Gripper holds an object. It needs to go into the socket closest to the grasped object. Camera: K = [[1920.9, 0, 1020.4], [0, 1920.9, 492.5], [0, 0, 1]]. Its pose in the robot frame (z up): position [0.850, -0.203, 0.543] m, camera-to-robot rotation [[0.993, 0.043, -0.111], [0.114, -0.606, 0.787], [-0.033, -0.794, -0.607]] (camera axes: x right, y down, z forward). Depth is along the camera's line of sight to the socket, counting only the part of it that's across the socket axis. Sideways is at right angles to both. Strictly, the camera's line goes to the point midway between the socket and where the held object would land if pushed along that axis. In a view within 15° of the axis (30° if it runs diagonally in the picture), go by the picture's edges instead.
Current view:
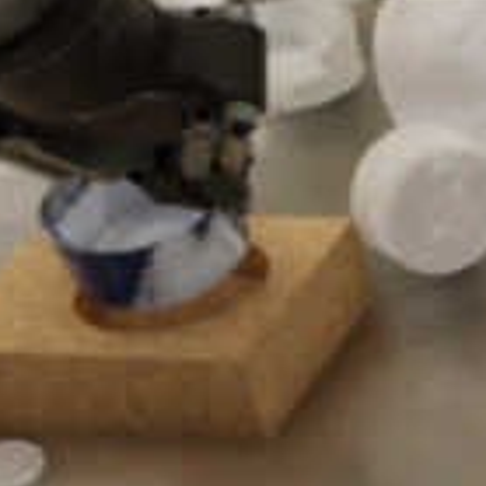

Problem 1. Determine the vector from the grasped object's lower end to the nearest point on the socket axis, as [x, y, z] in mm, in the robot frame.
[1.5, -2.6, 0.0]

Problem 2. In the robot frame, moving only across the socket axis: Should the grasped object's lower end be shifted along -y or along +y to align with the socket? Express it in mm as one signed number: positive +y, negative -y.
-2.6

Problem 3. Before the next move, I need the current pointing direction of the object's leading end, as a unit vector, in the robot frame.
[-0.03, 0.18, -0.98]

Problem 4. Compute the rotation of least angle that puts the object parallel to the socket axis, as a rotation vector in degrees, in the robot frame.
[-11, -2, 0]

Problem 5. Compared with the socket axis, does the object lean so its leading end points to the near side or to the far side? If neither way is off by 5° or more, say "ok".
Far side

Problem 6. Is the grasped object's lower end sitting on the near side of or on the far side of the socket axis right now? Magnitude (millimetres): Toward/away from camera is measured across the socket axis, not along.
Hard to tell from this view: somewhere between 3.0 mm to the near side and 8.0 mm to the far side. A closer look or another angle would help.

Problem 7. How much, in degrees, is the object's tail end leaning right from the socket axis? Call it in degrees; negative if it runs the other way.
-4.5

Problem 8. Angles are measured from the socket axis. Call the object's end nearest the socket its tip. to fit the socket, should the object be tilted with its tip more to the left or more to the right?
left
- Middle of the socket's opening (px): (172, 282)
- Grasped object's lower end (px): (163, 255)
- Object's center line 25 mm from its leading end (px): (137, 199)
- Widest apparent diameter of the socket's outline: 202 px
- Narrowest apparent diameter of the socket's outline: 88 px
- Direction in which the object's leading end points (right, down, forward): [0.02, 0.67, 0.75]
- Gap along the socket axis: 9.2 mm
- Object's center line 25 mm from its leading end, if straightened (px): (141, 192)
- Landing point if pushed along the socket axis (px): (171, 278)
